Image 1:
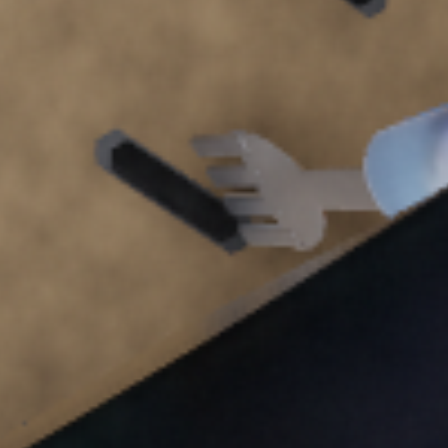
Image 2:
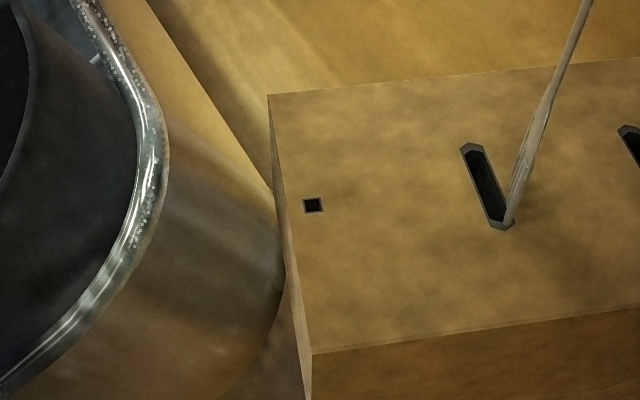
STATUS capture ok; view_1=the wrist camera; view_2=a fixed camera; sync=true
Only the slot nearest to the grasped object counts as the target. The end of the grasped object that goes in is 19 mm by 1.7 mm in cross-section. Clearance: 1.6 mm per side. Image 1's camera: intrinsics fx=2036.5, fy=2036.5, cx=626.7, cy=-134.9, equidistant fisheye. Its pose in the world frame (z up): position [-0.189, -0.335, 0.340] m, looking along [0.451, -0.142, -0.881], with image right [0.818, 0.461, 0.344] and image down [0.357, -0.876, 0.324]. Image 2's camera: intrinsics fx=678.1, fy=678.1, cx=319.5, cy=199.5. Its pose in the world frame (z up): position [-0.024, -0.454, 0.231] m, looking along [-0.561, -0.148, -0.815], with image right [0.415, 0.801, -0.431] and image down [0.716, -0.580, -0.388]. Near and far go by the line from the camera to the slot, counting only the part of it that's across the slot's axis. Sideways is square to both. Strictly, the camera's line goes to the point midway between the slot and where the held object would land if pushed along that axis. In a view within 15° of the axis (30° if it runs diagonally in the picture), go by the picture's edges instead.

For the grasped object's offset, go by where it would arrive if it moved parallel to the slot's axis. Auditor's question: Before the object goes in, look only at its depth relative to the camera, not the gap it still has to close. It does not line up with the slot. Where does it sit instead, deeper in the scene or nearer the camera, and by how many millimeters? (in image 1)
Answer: Deeper in the scene, 6.6 mm
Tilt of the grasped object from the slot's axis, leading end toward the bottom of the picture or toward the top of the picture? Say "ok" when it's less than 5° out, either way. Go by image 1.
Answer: ok
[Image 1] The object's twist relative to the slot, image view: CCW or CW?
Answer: CW
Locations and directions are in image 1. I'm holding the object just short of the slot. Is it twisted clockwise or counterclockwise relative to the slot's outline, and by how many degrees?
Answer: Clockwise, 27 degrees.
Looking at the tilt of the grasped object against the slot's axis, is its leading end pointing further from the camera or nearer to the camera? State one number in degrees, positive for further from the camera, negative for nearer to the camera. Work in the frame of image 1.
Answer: -1
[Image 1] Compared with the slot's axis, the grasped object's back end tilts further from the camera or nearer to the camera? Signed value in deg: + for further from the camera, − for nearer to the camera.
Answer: 1
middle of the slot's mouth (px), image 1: (174, 192)
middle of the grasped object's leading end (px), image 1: (221, 190)
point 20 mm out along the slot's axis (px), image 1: (224, 192)
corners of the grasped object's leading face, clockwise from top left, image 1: (186, 139), (195, 134), (255, 239), (246, 245)
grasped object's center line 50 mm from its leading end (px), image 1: (371, 187)
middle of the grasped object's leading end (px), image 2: (510, 197)
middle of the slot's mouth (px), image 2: (486, 184)
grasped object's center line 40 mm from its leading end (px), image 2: (565, 60)
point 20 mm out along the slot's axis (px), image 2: (506, 123)
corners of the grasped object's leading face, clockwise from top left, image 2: (512, 168), (518, 170), (509, 227), (501, 225)
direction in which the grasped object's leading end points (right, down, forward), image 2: [-0.03, 0.62, 0.79]
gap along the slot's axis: 1.2 mm
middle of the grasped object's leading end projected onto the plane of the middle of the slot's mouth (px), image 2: (509, 200)
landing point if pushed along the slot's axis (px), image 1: (218, 190)
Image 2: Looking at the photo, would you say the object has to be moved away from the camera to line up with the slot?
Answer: Yes
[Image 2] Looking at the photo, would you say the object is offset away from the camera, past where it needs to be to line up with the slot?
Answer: No
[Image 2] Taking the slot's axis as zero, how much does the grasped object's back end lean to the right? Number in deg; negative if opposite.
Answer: 1
